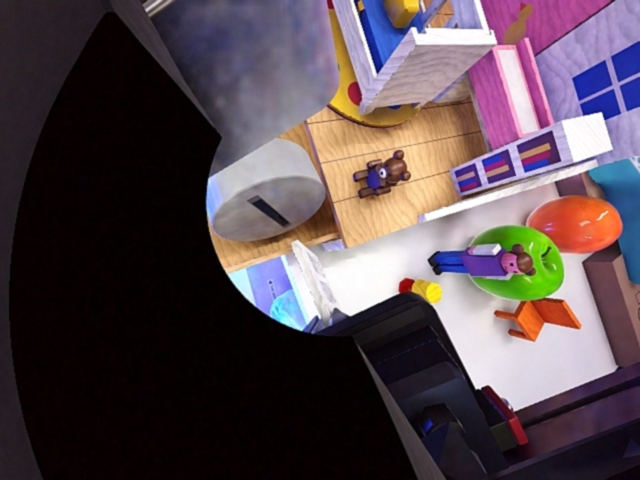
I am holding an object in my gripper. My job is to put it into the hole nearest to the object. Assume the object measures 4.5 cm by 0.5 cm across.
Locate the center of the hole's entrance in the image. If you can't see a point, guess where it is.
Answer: (273, 214)
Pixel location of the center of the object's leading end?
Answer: (305, 250)
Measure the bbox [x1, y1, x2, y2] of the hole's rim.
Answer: [251, 198, 289, 226]
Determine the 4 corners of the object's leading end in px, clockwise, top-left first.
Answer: (289, 243), (297, 239), (317, 256), (311, 259)
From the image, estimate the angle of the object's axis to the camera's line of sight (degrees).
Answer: 69 degrees
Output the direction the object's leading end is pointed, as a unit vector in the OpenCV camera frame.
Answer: [-0.40, -0.83, 0.38]
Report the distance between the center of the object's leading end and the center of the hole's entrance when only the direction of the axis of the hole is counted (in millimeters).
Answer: 25.5 mm
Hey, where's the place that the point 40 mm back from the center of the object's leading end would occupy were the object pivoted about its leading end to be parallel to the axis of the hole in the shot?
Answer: (328, 306)
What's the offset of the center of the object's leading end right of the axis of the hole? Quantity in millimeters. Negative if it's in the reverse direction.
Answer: 10.5
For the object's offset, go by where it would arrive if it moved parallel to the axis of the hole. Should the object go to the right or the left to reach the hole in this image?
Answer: The left
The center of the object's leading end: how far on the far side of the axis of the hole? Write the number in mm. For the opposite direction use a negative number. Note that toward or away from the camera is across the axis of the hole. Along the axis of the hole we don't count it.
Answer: 17.6
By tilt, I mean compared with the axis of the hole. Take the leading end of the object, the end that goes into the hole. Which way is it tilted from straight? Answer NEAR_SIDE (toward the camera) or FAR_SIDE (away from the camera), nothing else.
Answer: FAR_SIDE
